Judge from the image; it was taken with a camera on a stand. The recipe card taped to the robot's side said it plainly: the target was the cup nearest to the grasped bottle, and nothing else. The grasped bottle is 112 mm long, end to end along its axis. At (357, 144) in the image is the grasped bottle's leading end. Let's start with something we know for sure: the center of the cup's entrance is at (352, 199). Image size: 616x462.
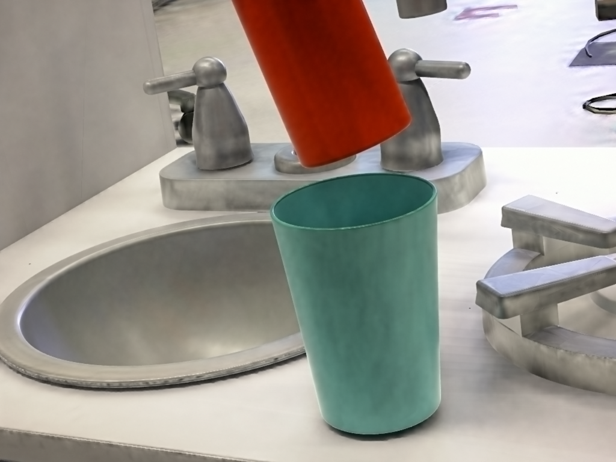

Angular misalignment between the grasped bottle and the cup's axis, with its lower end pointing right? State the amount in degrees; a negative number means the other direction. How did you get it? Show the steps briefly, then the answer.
Lower end at (357, 144)
30 mm back along its center line: (317, 49)
If it were straight, that would be at (344, 44)
The difference has a component of 27.4 px left
At about 3.5 px/mm, that's 27.4 / 3.5 = 7.8 mm
Its upper end leans asin(7.8 / 30) = 15° that way, so its lower end points right
So: 15

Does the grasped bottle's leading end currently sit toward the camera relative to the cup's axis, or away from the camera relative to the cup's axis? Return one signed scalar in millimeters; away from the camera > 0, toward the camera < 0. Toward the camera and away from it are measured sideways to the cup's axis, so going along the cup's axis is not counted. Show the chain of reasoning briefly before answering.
Lower end at (357, 144), cup at (352, 199)
Gap along the axis ≈ 13.3 mm
Pushed straight in, it lands at (363, 187)
Its miss has a component of 10.4 px away from the camera
Scale that way ≈ 1.06 px/mm
Offset = 10.4 / 1.06 = 9.8 mm
So: 9.8

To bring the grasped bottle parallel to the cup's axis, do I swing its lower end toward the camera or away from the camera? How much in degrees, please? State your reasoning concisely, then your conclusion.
If it were straight, the grasped bottle would be seen about 74° from end-on
It's seen about 82° from end-on
Its upper end leans 82 - 74 = 8° away from the camera, so its lower end points toward the camera
So: away, 8°

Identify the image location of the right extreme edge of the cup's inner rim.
(433, 188)

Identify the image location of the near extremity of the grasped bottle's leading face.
(357, 154)

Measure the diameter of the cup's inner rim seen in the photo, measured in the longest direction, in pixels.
160 px

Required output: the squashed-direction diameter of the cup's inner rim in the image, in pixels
50 px

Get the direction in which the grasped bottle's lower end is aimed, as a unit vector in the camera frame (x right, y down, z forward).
[0.39, 0.90, 0.19]

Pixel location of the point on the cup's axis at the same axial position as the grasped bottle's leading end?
(346, 155)
